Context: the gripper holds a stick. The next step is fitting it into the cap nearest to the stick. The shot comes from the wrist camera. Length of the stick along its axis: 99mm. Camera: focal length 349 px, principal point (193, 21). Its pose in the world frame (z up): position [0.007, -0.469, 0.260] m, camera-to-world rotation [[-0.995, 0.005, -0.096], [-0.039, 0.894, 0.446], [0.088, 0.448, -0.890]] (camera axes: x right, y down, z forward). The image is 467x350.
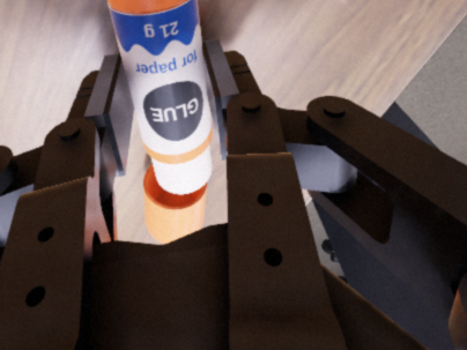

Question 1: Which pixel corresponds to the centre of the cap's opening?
(175, 180)
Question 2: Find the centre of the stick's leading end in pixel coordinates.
(183, 168)
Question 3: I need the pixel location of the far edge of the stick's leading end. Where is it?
(183, 145)
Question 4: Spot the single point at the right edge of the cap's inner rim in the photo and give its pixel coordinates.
(204, 180)
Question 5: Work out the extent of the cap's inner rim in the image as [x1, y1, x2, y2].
[146, 158, 203, 206]
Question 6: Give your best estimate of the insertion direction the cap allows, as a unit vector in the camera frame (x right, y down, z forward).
[-0.04, 0.89, 0.44]
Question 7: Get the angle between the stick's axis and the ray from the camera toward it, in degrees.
39
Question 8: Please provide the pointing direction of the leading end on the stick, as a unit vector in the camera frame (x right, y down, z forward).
[0.11, 0.87, 0.49]
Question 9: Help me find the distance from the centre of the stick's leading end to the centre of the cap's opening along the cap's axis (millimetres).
7
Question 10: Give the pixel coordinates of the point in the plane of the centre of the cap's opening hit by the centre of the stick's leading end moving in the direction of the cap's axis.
(183, 178)
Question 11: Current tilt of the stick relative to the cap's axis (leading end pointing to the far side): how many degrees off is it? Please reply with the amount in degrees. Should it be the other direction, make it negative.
3
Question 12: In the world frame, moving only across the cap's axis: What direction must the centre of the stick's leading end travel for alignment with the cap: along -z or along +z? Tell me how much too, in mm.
1 mm +z
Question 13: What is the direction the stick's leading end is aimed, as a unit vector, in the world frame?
[-0.15, 0.99, -0.03]
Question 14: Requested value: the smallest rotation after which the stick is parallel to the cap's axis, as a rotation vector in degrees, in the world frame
[2, 0, -9]
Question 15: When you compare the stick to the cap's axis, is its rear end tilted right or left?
Left
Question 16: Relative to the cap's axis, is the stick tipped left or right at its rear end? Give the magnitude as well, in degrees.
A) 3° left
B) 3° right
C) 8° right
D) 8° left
D
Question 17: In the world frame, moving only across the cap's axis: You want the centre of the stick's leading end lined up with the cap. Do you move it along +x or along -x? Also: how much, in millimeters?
4 mm +x
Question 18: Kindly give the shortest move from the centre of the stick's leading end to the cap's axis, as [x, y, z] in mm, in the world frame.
[3.5, 0.0, 0.5]
